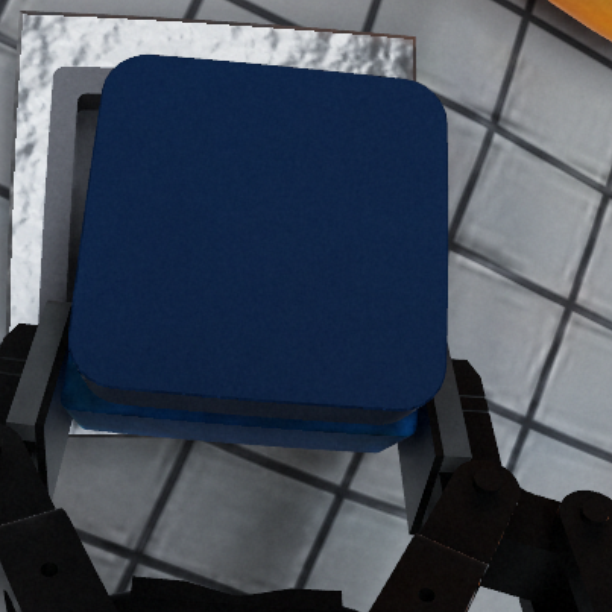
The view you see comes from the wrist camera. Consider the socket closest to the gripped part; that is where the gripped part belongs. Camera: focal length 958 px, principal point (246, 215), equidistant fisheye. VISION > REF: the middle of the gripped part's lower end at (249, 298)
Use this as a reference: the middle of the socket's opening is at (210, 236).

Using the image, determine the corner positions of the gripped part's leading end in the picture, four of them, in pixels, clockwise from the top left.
(128, 139), (405, 177), (381, 468), (77, 428)
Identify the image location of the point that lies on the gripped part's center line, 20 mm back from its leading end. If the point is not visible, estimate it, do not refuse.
(255, 272)
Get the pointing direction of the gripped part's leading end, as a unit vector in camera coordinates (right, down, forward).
[-0.06, 0.34, 0.94]
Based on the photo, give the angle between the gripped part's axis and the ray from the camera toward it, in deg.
15
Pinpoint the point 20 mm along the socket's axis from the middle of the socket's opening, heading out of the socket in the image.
(224, 231)
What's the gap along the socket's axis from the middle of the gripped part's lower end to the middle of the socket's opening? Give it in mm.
Hard to tell from nearly end-on: about 8 to 33 mm. A side view would settle it.
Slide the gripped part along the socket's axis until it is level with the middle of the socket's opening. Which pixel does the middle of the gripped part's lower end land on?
(232, 297)
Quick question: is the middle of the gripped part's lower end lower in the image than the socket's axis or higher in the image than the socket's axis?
lower
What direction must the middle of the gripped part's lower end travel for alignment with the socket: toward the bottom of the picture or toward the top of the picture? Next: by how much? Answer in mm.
14.7 mm up
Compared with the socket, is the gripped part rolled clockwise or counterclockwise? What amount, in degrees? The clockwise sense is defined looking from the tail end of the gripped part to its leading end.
8° clockwise
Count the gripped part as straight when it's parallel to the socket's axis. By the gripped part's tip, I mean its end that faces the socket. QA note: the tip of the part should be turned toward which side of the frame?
Left
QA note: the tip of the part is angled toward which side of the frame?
Right
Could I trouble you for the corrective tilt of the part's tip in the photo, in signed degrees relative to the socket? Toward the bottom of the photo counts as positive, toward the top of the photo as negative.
-15°
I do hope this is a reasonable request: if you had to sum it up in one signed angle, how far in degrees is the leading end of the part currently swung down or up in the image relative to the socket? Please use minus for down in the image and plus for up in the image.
-15°
